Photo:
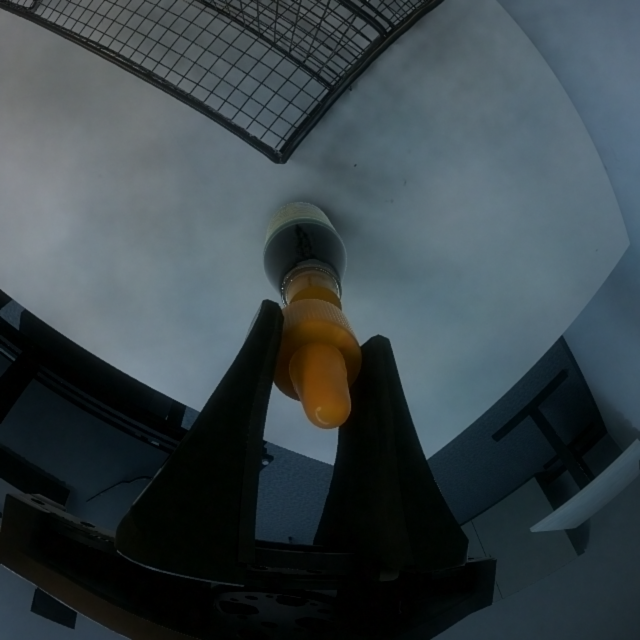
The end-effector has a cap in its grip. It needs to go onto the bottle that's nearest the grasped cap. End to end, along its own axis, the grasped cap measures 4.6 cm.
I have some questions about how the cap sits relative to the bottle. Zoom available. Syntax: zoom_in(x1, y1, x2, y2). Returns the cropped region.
zoom_in(160, 190, 480, 510)
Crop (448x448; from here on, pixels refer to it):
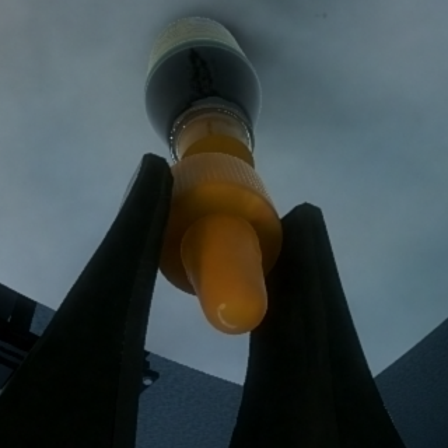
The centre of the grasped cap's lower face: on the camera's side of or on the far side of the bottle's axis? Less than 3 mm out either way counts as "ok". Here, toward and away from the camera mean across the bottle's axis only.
Camera's side
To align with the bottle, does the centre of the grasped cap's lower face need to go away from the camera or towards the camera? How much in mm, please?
Away, 7 mm
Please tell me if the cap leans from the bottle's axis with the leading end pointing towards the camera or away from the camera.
Away
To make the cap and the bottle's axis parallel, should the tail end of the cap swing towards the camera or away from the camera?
Away
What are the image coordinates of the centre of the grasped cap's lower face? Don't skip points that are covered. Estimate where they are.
[208, 209]
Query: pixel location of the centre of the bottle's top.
[217, 169]
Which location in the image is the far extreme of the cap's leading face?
[218, 259]
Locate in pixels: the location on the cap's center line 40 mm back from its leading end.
[234, 300]
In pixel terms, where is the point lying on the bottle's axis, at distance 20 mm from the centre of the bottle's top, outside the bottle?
[223, 201]
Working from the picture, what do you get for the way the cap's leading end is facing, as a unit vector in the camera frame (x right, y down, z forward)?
[-0.14, -0.36, 0.92]
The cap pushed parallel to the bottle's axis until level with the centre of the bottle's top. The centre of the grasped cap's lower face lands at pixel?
[200, 153]
